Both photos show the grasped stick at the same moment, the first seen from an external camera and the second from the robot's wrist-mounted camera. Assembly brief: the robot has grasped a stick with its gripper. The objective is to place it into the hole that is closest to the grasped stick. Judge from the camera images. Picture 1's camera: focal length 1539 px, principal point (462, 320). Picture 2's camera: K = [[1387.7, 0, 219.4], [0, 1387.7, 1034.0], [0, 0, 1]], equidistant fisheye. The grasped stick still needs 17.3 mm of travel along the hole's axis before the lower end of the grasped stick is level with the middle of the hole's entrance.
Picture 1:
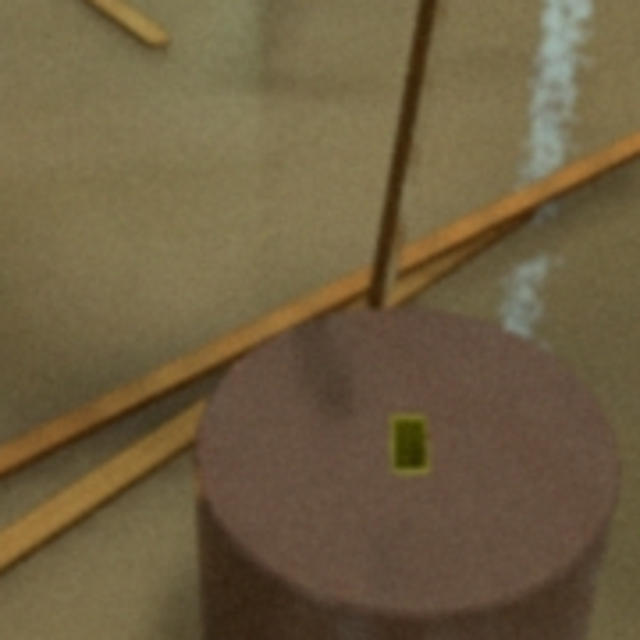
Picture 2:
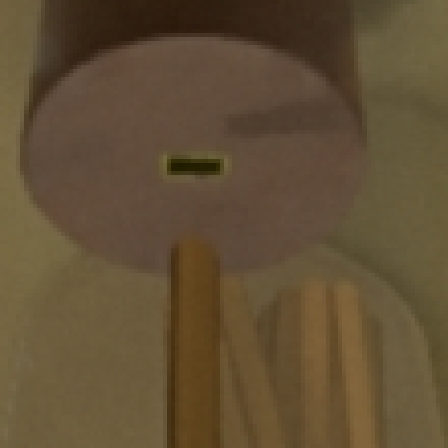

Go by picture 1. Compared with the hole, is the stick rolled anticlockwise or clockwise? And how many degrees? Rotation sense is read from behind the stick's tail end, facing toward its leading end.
Clockwise, 17.7°
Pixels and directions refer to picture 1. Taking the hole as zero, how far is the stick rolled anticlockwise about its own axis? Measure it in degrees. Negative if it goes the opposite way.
-17.7
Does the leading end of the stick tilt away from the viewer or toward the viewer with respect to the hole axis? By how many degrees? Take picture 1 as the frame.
Toward, 0.6°
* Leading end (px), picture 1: (379, 303)
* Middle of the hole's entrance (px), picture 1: (409, 443)
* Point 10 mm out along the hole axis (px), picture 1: (416, 366)
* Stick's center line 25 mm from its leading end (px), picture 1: (423, 60)
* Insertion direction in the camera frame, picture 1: [-0.08, 0.75, 0.65]
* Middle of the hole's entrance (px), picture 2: (194, 166)
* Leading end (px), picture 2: (194, 242)
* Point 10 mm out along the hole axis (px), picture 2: (193, 221)
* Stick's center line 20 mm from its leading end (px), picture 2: (193, 387)
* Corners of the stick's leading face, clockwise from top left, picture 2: (176, 234), (217, 243), (213, 250), (172, 241)
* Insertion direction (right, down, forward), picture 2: [0.00, -0.98, 0.22]
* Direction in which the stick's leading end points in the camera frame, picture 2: [0.00, -0.99, 0.13]
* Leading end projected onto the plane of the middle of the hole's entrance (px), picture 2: (196, 143)
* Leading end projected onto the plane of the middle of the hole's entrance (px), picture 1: (370, 441)
